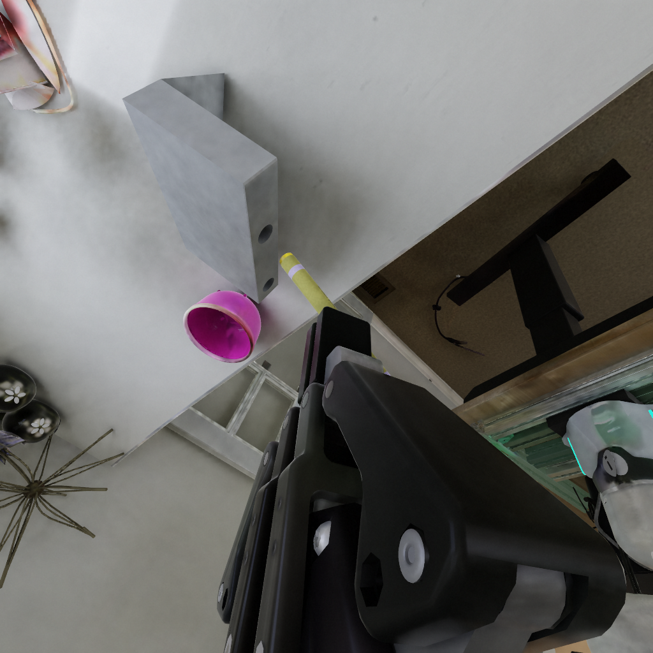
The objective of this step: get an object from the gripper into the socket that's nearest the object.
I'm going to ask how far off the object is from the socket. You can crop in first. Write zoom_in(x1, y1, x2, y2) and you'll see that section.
zoom_in(240, 180, 350, 290)
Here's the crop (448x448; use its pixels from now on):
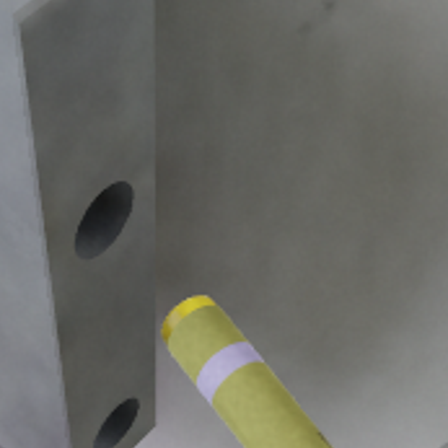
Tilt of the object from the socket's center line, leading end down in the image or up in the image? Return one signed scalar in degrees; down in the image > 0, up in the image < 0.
-14
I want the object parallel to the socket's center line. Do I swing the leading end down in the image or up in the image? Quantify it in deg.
14° down
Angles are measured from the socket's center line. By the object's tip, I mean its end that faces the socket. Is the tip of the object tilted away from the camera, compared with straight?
Yes
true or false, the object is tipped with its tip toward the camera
false
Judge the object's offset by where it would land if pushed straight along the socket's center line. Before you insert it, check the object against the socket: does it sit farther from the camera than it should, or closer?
Farther
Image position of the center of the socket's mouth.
[104, 221]
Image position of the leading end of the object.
[185, 317]
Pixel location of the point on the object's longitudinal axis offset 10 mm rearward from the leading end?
[234, 379]
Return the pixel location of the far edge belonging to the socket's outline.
[120, 233]
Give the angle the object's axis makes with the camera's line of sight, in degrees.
60
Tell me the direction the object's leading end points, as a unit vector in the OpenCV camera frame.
[-0.59, -0.76, 0.28]
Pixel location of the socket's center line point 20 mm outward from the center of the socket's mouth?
[238, 318]
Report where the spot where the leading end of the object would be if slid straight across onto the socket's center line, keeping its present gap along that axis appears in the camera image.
[197, 288]
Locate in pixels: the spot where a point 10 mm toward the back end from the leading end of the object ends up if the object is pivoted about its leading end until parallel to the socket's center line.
[252, 366]
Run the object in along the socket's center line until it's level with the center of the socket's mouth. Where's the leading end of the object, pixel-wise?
[93, 250]
